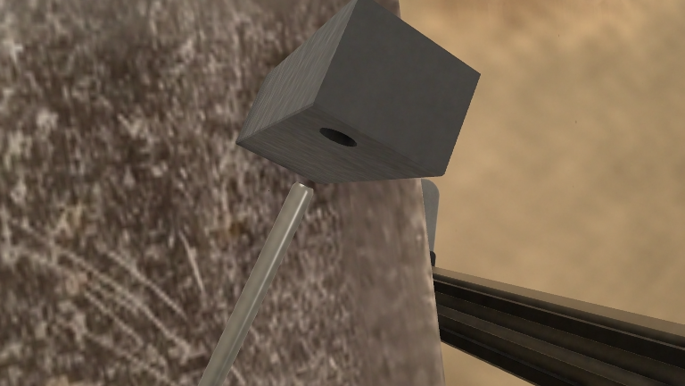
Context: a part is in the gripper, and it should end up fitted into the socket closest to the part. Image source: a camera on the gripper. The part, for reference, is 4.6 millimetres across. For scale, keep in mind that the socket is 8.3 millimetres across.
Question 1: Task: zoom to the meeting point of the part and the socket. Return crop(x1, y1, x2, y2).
crop(180, 60, 440, 320)
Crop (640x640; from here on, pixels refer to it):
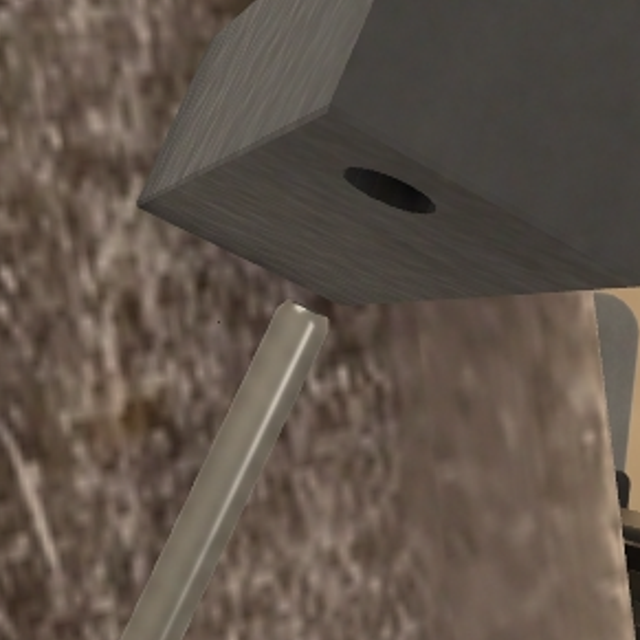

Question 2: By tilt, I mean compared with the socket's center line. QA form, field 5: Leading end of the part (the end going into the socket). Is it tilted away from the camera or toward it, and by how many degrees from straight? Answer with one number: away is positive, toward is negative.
-13°

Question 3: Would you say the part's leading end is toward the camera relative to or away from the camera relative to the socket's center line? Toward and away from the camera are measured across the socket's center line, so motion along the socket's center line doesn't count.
away

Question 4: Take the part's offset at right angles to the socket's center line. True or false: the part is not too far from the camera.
False

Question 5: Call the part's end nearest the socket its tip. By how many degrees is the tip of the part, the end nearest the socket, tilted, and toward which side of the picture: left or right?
3° to the right

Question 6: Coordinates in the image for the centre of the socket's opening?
(389, 191)

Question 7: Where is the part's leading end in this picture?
(308, 308)

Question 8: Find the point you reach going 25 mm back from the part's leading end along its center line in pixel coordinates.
(178, 580)

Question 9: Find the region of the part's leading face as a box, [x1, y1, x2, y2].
[282, 296, 333, 320]

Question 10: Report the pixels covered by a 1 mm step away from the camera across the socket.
3.4

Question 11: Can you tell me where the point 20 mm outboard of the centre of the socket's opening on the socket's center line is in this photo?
(294, 419)

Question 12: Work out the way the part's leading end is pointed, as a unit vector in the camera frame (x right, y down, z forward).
[0.43, -0.90, -0.05]

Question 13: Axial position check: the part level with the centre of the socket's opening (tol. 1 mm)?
no

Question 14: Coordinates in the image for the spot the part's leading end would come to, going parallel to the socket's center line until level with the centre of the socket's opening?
(358, 188)

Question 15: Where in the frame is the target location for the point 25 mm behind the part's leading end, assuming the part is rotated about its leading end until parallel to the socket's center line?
(186, 599)
